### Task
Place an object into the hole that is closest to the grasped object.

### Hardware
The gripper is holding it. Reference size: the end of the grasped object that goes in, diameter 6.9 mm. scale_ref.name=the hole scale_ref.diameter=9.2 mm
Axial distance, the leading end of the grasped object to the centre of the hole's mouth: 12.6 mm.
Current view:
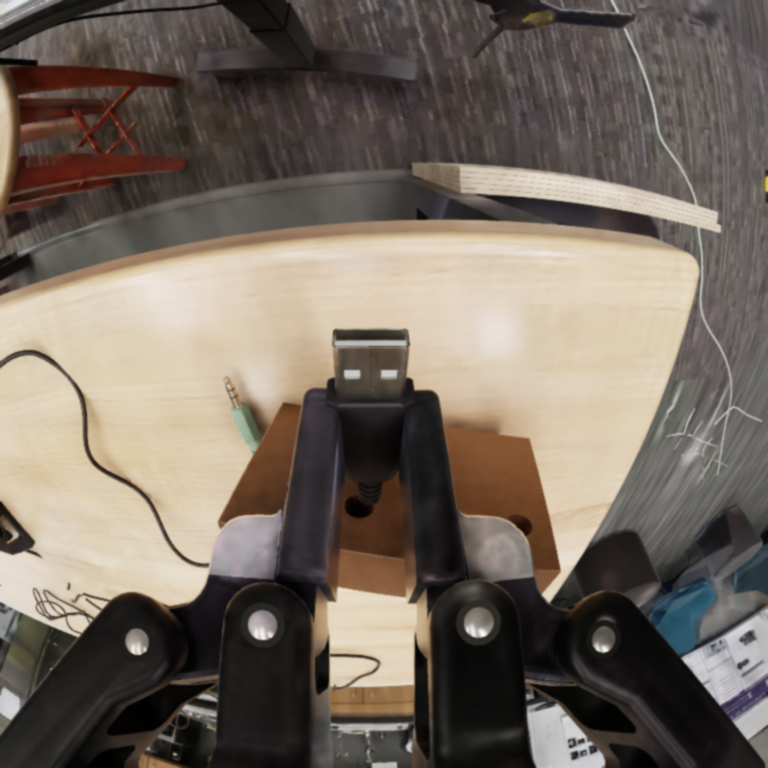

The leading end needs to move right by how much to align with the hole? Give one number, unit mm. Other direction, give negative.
-2.8
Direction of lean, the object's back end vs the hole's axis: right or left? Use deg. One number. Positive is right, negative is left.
-3
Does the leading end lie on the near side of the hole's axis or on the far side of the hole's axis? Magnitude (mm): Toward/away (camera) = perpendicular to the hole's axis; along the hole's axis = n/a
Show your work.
Leading end at (369, 495), hole at (359, 506)
Gap along the axis ≈ 12.6 mm
Pushed straight in, it lands at (366, 522)
Its miss has a component of 14.9 px to the near side
Scale that way ≈ 2.55 px/mm
Offset = 14.9 / 2.55 = 5.8 mm
Answer: Near side, 5.8 mm
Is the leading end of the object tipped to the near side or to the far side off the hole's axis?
Far side
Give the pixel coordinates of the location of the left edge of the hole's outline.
(344, 504)
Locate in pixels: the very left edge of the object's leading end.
(358, 494)
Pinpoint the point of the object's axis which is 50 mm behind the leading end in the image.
(370, 369)
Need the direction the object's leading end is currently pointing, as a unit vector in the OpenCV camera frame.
[-0.03, 0.66, 0.75]
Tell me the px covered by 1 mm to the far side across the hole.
2.5
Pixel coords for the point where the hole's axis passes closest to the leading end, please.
(361, 479)
